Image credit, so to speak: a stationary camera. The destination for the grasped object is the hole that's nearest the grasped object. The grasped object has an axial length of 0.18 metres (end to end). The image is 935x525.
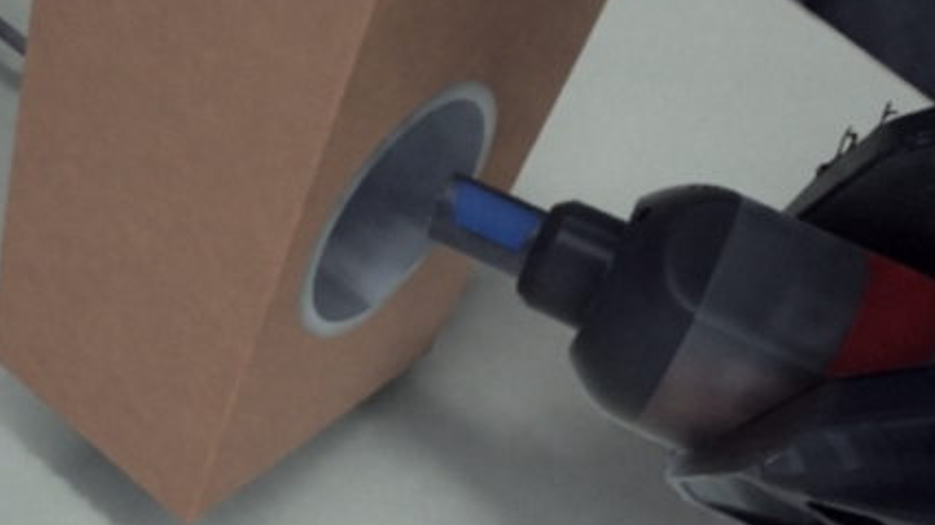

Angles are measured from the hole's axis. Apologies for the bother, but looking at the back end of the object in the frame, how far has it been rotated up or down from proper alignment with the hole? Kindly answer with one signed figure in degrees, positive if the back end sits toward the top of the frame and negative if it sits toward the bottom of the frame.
+12°

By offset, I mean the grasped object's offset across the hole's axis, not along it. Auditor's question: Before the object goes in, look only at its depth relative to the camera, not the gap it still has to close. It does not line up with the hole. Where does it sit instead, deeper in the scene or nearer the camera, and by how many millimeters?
Deeper in the scene, 1.8 mm

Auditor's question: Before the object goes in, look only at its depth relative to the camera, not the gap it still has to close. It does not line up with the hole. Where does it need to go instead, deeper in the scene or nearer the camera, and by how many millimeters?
Nearer the camera, 1.8 mm

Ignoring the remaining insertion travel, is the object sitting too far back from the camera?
Yes.

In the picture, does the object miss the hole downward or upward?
It misses upward in the picture.

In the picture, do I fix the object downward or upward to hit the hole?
Fix it downward in the picture.

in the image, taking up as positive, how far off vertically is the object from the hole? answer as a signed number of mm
+4.4 mm

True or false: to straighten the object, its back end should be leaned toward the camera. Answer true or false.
true

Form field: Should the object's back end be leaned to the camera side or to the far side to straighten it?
The back end should be leaned 8° to the camera side.

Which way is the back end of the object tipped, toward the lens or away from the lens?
Away from the lens
